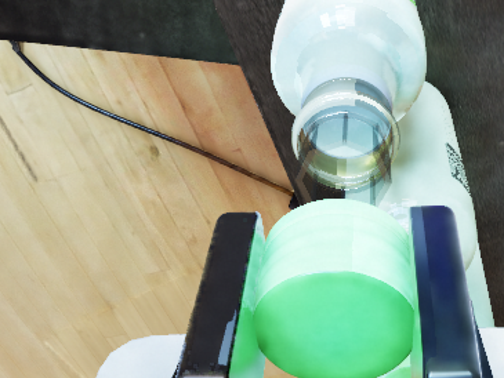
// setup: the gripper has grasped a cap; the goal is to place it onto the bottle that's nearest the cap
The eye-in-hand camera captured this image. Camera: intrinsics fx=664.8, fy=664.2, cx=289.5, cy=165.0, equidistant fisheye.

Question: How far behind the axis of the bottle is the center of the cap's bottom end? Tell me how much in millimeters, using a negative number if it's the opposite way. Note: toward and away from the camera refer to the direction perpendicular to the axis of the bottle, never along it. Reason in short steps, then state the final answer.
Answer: Leading end at x=338, y=259, bottle at x=343, y=181
Gap along the axis ≈ 31.9 mm
Pushed straight on, it lands at x=343, y=162
Its miss has a component of 19.1 px toward the viewer
Scale that way ≈ 4.0 px/mm
Offset = 19.1 / 4.0 = 4.8 mm
Final answer: -4.8
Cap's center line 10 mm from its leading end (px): x=336, y=299
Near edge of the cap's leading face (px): x=341, y=197
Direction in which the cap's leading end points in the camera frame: [0.09, -0.53, 0.84]
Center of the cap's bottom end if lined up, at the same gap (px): x=338, y=280
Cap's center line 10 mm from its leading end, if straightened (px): x=336, y=298
